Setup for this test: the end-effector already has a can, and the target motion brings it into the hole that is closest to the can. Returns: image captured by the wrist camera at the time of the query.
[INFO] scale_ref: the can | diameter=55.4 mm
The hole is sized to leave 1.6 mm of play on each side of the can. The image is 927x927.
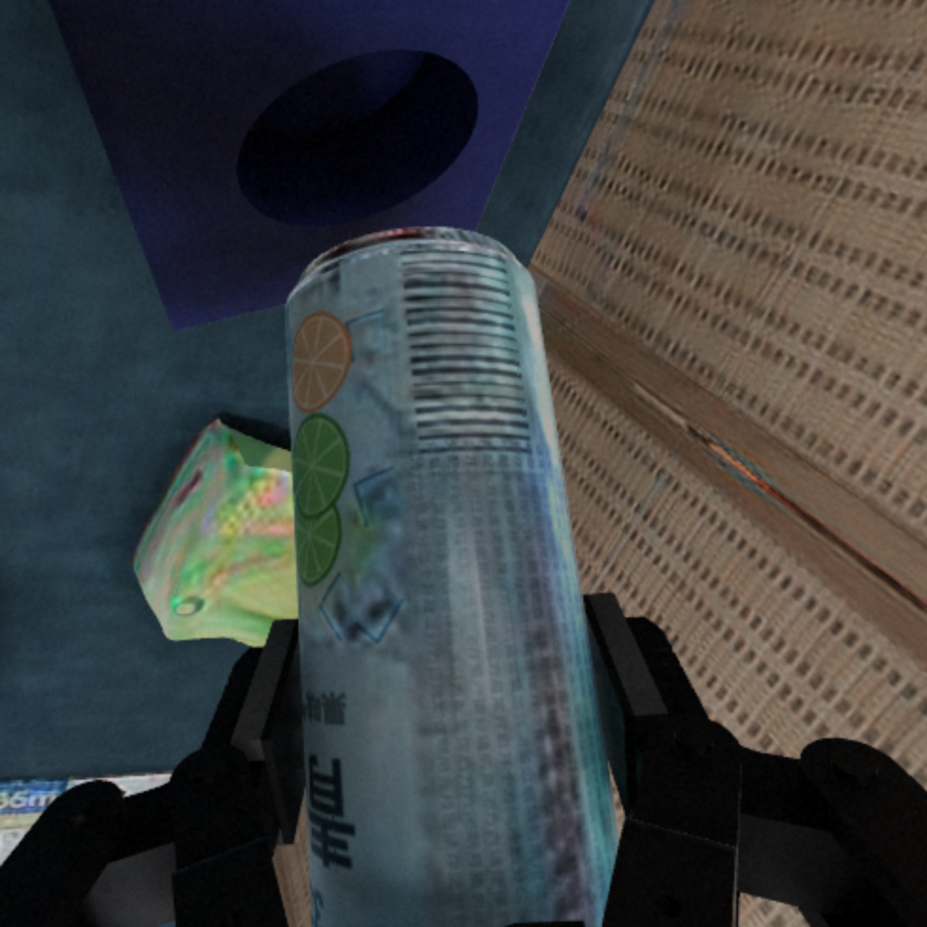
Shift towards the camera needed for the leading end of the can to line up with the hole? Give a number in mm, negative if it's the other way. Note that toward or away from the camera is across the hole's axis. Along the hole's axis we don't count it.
4
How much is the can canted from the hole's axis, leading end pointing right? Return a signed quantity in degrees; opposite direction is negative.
13.7
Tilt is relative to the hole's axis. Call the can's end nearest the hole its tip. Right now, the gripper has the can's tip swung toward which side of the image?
Right
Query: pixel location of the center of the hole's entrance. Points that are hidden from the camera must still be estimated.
(359,150)
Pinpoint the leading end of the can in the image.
(406,283)
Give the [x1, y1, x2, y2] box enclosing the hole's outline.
[236, 49, 478, 226]
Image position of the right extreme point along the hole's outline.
(478,100)
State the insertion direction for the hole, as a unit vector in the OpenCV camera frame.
[-0.31, -0.91, 0.29]
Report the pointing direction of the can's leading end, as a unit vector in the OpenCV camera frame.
[-0.07, -0.95, 0.29]
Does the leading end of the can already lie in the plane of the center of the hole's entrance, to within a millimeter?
no
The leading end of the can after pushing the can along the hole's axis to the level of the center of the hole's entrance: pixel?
(360,161)
